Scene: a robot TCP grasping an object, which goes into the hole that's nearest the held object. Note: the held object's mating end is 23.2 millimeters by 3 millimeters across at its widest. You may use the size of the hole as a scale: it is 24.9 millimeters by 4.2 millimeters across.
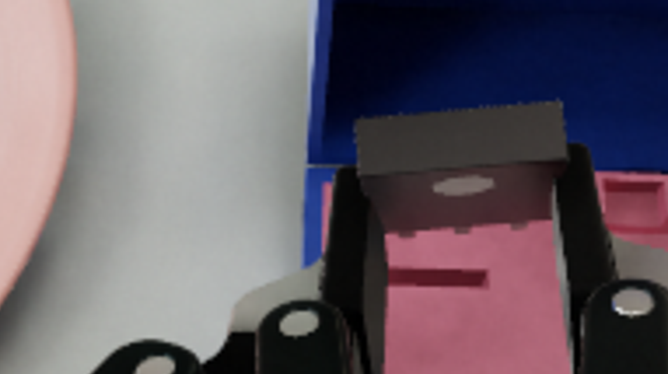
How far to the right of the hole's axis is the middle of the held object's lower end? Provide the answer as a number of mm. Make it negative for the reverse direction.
3
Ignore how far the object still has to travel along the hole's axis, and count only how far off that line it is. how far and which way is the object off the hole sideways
3 mm right
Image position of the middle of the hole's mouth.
(428, 277)
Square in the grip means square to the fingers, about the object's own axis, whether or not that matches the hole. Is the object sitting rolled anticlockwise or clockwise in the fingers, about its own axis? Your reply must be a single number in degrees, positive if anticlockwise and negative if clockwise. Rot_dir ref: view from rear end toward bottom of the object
1
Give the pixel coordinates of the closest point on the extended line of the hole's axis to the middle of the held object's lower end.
(450, 209)
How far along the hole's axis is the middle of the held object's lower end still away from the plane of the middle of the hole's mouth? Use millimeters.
35 mm
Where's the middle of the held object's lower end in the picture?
(462, 231)
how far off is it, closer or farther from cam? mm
closer, 3 mm
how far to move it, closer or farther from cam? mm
farther, 3 mm
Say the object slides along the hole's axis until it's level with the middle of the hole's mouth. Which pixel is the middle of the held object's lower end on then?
(438, 297)
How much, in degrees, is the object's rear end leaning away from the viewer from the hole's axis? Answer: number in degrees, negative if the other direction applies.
-11
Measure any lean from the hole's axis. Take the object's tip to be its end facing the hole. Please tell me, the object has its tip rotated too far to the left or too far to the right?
Too far to the right.
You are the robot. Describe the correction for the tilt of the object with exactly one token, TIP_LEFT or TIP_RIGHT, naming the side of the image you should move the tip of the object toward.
TIP_LEFT
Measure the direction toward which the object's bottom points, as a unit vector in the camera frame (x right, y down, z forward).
[0.10, 0.35, 0.93]
